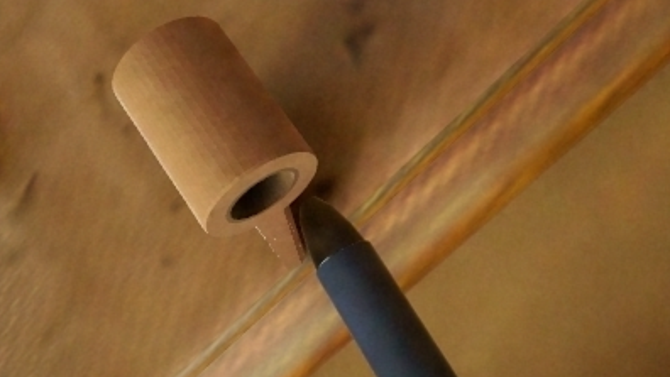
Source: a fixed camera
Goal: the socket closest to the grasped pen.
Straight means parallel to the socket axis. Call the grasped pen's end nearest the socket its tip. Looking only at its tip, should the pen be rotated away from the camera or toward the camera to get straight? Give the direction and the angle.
Toward the camera, 9°
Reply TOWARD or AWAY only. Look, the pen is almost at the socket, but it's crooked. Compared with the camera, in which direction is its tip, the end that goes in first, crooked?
AWAY
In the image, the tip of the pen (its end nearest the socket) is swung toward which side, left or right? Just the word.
right
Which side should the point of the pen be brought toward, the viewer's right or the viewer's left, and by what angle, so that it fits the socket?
The viewer's left, 4°
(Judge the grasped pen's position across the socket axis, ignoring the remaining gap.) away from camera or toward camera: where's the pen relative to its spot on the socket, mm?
away from camera, 7.7 mm
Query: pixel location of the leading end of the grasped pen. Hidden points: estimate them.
x=307, y=201
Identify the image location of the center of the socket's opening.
x=262, y=195
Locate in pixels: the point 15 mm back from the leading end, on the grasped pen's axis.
x=351, y=272
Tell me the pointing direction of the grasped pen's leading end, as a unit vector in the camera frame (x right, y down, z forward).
[-0.49, -0.71, 0.51]
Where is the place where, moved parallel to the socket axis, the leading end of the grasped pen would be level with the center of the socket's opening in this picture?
x=299, y=190
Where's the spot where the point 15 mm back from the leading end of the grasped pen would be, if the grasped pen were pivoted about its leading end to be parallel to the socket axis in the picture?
x=359, y=273
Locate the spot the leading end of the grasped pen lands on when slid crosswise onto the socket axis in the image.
x=271, y=207
